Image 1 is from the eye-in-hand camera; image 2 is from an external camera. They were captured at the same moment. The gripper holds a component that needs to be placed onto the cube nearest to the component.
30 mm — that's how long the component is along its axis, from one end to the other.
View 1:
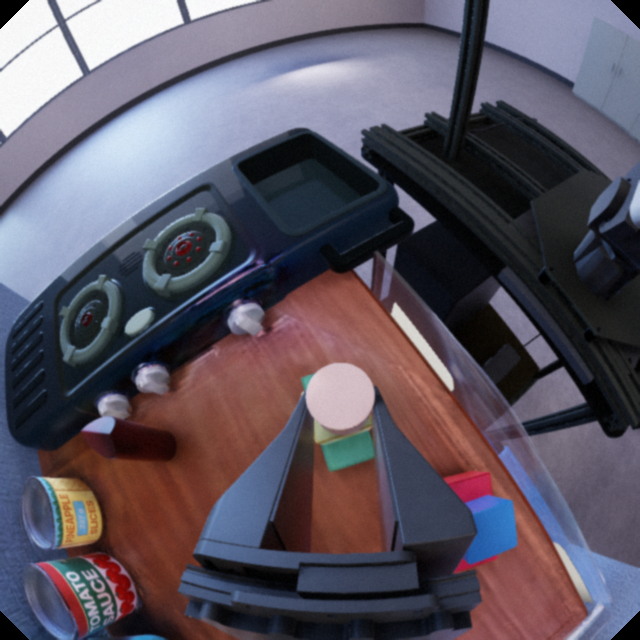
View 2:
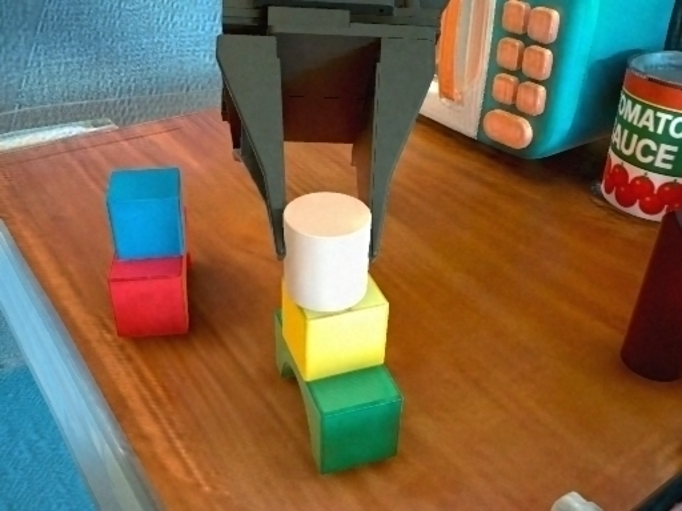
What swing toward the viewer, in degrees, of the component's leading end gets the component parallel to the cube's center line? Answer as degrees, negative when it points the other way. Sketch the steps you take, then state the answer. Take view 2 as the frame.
If it were straight, the component would be seen about 54° from end-on
It's seen about 53° from end-on
Its upper end leans 54 - 53 = 1° toward the viewer, so its leading end points away from the viewer
=> +1
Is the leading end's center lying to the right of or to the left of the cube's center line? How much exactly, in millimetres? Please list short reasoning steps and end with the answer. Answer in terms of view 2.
Leading end at [325, 286], cube at [334, 288]
Gap along the axis ≈ 1.1 mm
Pushed straight on, it lands at [325, 289]
Its miss has a component of 9.1 px to the left
Scale that way ≈ 2.86 px/mm
Offset = 9.1 / 2.86 = 3.2 mm
=> 3.2 mm left
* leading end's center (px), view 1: [342, 407]
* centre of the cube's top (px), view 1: [336, 409]
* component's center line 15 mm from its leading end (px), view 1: [341, 402]
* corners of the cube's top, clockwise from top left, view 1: [299, 392], [355, 373], [375, 425], [316, 445]
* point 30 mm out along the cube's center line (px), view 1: [332, 398]
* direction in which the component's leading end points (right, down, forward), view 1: [0.11, 0.45, 0.89]
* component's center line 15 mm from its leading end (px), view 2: [326, 251]
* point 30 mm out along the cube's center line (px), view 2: [336, 214]
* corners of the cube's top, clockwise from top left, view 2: [280, 273], [360, 258], [392, 303], [305, 322]
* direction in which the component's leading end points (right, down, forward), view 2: [-0.03, 0.82, 0.57]
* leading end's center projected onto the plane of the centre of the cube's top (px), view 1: [342, 407]
